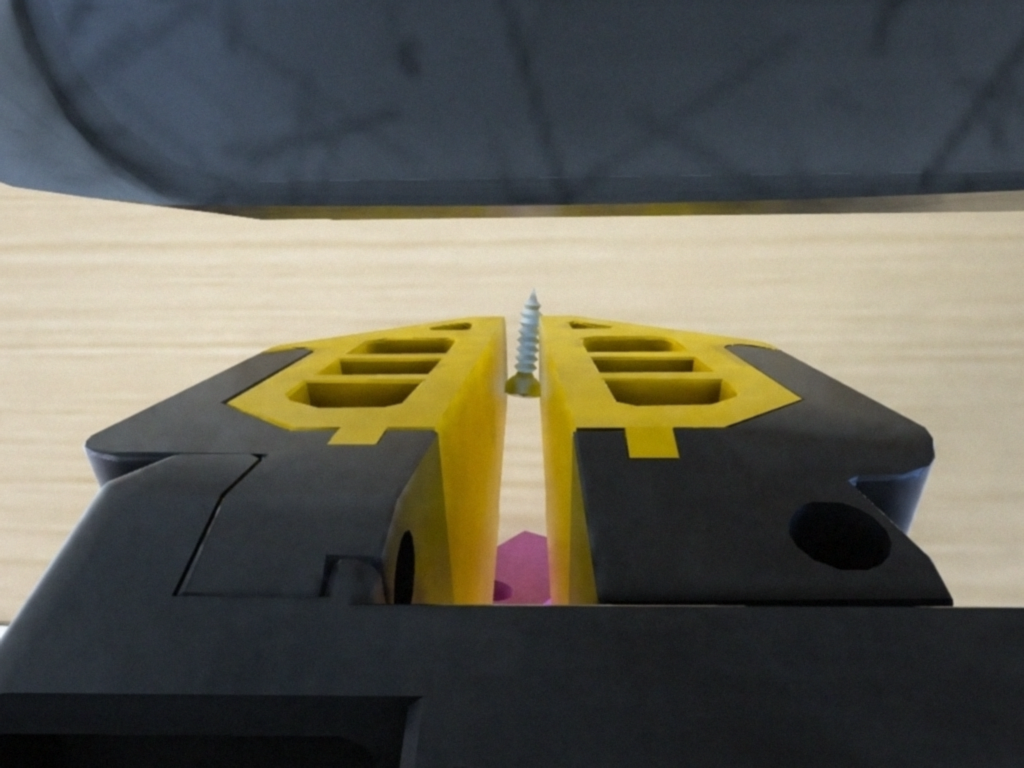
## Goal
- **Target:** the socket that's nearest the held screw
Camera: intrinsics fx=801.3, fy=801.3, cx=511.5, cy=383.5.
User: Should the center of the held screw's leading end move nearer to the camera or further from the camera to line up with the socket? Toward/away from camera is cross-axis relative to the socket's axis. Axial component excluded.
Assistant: nearer

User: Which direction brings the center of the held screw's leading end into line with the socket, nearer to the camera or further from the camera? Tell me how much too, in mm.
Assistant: 5 mm nearer

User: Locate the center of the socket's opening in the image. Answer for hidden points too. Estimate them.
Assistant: (488, 589)

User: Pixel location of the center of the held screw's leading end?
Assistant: (522, 395)

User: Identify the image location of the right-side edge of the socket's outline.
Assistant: (513, 592)

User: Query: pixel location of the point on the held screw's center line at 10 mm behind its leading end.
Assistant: (529, 330)

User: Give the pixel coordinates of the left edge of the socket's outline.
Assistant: (462, 586)

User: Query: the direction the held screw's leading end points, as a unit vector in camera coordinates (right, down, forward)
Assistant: [-0.11, 0.98, 0.17]

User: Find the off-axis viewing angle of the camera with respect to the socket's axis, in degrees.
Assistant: 66

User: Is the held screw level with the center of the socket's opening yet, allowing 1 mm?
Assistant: no

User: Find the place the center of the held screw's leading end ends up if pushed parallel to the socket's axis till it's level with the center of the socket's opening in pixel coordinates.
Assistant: (499, 577)

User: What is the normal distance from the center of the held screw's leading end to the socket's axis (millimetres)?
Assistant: 5
